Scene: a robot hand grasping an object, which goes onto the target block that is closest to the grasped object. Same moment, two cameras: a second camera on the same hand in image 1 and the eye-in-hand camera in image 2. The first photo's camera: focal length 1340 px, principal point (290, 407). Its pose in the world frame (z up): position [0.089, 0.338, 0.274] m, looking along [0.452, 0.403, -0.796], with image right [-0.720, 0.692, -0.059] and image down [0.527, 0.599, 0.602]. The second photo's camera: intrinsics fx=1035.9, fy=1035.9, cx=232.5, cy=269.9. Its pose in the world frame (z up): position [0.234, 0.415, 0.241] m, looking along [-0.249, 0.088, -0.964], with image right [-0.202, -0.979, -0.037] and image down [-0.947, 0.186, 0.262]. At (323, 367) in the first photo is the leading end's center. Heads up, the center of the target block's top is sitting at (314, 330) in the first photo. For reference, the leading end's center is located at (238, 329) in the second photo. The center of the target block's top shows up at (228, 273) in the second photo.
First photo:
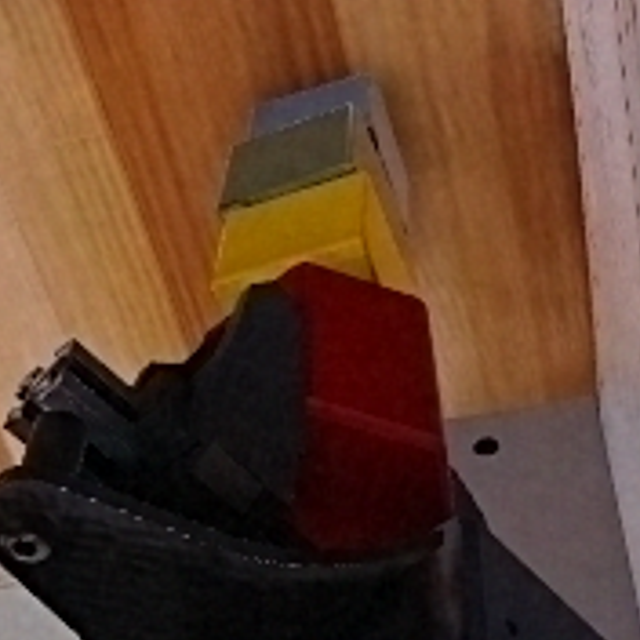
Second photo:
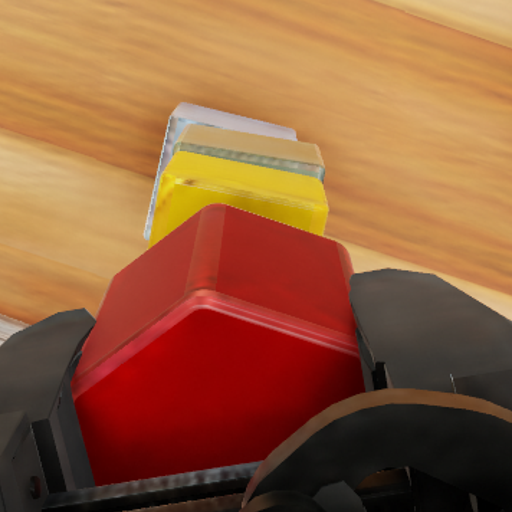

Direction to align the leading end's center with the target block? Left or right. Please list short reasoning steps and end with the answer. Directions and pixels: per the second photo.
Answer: Leading end at (238, 329), target block at (228, 273)
Gap along the axis ≈ 17.5 mm
Pushed straight on, it lands at (241, 297)
Its miss has a component of 16.1 px right
Scale that way ≈ 5.81 px/mm
Offset = 16.1 / 5.81 = 2.8 mm
Answer: Left
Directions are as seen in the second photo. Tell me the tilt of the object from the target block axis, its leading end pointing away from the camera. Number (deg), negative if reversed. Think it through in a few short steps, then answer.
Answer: If it were straight, the object would be seen about 19° from end-on
It's seen about 22° from end-on
Its tail end leans 22 - 19 = 3° farther from the camera, so its leading end points closer to the camera
Answer: -3
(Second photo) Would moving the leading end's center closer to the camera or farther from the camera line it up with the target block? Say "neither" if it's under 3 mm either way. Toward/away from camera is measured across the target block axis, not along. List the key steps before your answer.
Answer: The second photo: leading end at (238, 329), target block at (228, 273)
The first photo: leading end at (323, 367), target block at (314, 330)
Let g be the gap along the axis, d the offset away from the second photo's camera, and s the offset to the right in the second photo
s ≈ 2.8 mm
In the second photo it looks 8.4 mm out along the axis: 0.27 g + 0.96 d - 0.03 s = 8.4
In the first photo it looks 6.2 mm out along the axis: 0.56 g - 0.4 d - 0.73 s = 6.2
Solving: g = 17.5 mm, d = 3.9 mm
Answer: Closer
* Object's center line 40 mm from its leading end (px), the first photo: (325, 516)
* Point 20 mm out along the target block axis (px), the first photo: (308, 395)
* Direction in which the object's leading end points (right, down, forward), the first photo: [0.01, -0.57, 0.82]
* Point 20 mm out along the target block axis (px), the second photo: (222, 308)
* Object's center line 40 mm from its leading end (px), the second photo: (231, 454)
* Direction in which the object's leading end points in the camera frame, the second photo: [0.03, -0.32, 0.95]
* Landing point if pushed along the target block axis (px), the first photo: (327, 311)
